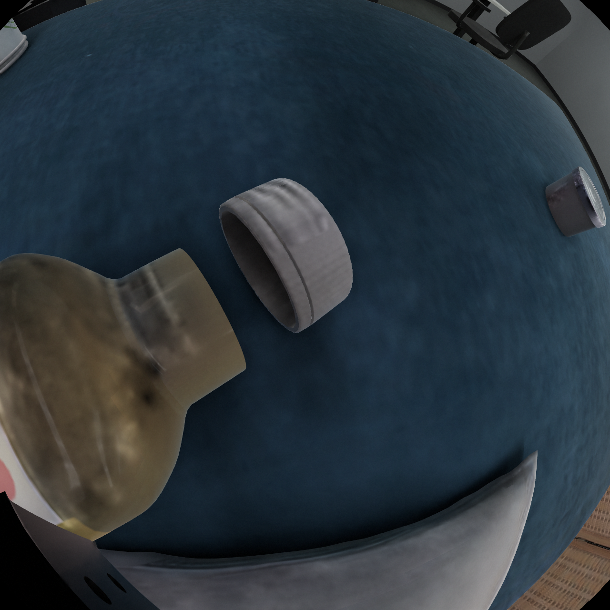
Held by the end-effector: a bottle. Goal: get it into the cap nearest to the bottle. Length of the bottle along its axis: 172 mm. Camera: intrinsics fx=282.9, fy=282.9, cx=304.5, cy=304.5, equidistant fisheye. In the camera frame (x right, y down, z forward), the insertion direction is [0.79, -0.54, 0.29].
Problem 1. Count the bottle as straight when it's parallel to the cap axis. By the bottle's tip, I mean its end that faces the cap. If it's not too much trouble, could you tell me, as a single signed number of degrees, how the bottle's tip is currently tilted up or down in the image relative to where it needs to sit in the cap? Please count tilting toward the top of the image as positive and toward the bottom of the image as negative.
-4°
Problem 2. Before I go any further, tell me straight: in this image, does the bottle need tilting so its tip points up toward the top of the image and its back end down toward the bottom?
Yes
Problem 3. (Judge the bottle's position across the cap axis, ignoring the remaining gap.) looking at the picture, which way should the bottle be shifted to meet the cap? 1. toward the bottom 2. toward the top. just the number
2
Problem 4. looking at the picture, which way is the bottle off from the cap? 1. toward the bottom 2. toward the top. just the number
1
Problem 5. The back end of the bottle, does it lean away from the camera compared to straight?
No
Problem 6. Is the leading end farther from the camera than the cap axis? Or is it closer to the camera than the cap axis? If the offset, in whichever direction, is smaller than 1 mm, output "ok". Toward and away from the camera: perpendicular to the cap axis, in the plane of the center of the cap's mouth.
closer
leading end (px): [207, 311]
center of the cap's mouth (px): [255, 271]
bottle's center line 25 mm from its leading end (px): [123, 361]
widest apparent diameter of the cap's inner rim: 136 px
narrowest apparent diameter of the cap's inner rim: 30 px
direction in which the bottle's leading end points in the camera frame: [0.76, -0.47, 0.45]
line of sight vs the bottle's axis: 81 degrees
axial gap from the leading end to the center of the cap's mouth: 16.6 mm
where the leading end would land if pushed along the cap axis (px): [261, 277]
